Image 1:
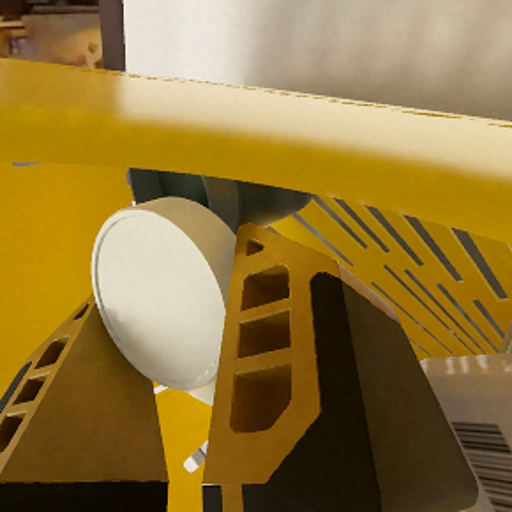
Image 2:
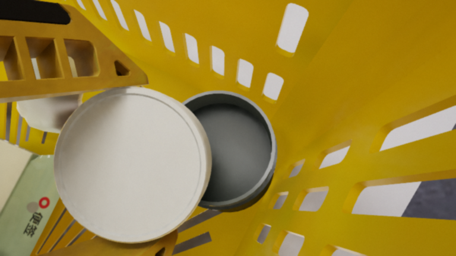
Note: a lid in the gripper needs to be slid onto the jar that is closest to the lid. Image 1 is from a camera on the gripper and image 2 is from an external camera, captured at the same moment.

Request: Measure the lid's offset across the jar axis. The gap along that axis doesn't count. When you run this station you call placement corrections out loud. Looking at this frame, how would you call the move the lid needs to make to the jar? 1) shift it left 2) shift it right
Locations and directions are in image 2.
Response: 2
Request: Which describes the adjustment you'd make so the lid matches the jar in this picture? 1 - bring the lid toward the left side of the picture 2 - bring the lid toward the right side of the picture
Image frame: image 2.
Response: 2
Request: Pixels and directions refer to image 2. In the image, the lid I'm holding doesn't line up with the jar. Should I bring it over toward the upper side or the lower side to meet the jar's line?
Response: upper
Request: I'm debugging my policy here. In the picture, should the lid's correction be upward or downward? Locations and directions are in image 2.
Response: Upward
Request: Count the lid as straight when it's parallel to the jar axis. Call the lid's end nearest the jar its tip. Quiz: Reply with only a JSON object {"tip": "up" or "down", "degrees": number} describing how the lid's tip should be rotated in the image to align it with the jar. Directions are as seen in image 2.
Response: {"tip": "down", "degrees": 15.0}
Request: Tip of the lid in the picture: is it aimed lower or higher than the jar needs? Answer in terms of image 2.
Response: higher
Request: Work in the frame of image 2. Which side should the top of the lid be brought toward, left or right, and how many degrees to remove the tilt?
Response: Left, 3.1°
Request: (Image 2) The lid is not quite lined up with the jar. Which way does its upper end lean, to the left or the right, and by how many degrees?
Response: To the right, 3.1°
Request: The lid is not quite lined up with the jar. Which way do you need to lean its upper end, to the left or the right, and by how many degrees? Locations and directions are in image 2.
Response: To the left, 3.1°
